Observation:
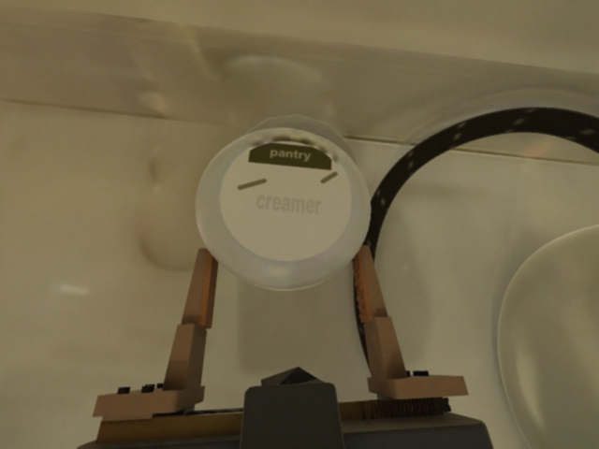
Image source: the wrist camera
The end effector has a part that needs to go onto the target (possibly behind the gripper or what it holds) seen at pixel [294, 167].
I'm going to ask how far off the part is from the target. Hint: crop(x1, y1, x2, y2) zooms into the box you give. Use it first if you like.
crop(90, 80, 440, 430)
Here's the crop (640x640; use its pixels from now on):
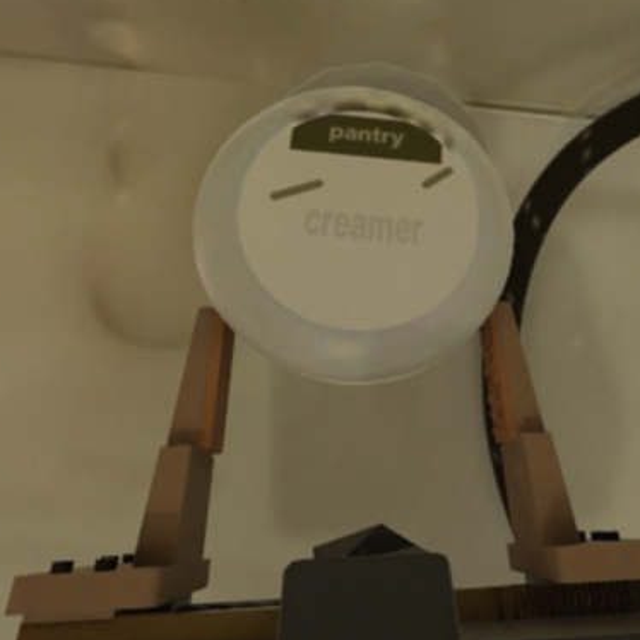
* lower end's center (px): (358, 237)
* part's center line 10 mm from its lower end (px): (358, 224)
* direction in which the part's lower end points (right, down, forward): [-0.06, 0.30, 0.95]
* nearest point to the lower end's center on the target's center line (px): (374, 149)
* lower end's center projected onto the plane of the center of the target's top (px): (357, 244)

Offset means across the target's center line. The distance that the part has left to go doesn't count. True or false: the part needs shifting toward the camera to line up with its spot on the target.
False

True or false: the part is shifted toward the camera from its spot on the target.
True

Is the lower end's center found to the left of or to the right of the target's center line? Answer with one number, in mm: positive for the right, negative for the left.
-3.5

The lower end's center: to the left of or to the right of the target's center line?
left
